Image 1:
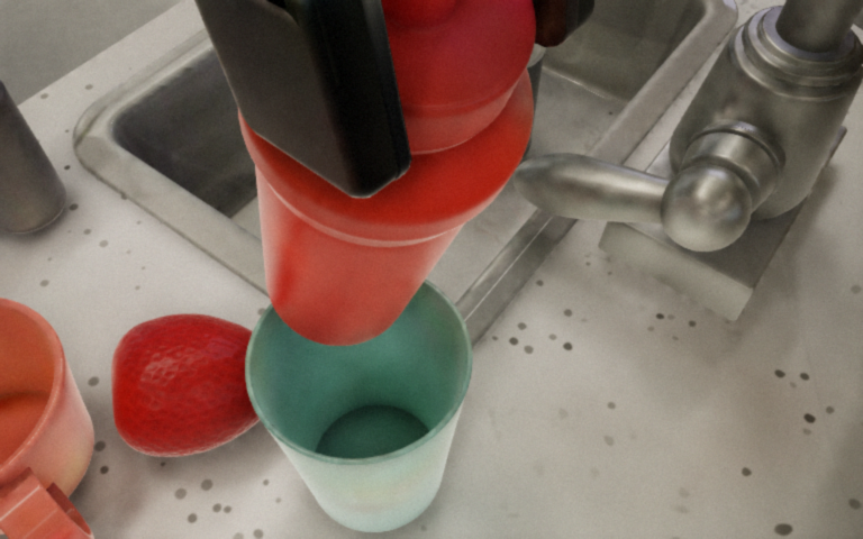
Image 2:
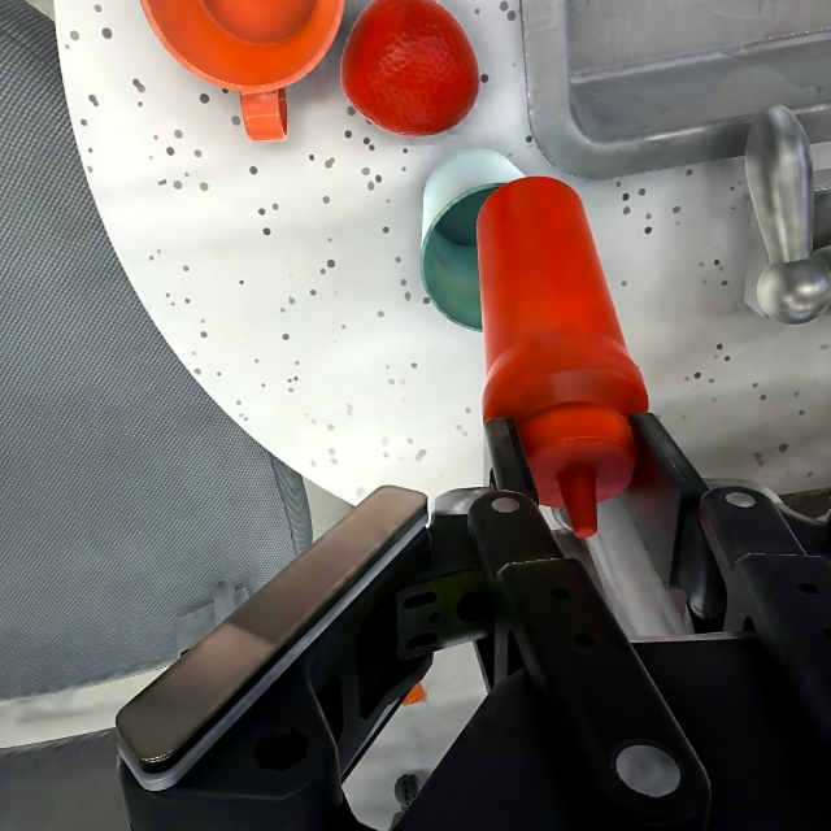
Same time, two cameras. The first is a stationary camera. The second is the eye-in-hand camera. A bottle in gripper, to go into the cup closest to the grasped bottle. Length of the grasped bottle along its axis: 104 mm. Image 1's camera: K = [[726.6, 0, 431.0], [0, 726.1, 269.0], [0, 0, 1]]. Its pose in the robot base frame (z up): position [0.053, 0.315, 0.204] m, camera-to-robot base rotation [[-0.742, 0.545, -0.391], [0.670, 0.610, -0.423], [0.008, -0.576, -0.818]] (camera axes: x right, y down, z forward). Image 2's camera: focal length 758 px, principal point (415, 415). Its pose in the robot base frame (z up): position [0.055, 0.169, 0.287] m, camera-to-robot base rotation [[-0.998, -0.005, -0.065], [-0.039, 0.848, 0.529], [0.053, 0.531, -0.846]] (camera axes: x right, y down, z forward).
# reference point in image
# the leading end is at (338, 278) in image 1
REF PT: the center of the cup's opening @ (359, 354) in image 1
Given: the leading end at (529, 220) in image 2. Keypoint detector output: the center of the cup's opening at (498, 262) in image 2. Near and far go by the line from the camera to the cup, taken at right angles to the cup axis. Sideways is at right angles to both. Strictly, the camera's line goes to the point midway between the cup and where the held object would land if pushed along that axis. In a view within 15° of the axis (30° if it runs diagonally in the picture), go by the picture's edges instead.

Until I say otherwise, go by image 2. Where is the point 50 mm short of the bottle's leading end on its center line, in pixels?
(551, 343)
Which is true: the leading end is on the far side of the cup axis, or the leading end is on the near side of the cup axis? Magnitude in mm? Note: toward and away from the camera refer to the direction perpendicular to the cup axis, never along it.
Near side, 9.5 mm
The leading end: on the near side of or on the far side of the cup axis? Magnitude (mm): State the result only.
Near side, 9.5 mm
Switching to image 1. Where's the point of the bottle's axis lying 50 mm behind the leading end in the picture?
(367, 173)
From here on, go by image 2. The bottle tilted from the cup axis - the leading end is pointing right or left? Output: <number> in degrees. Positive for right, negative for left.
+10
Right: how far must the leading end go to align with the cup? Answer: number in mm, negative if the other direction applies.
-13.5
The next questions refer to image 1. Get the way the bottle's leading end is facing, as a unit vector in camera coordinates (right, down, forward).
[-0.21, 0.34, 0.92]
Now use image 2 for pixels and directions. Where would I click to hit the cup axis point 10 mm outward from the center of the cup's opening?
(503, 274)
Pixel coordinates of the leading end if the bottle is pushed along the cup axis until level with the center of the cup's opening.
(526, 214)
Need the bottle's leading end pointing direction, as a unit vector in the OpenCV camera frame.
[-0.01, -0.77, 0.63]
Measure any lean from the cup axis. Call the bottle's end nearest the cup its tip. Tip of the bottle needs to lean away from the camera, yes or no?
Yes
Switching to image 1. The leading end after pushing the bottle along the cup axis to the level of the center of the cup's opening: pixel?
(341, 292)
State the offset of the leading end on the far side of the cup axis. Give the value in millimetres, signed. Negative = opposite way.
+16.4
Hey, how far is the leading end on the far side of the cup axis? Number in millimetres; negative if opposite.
+16.4
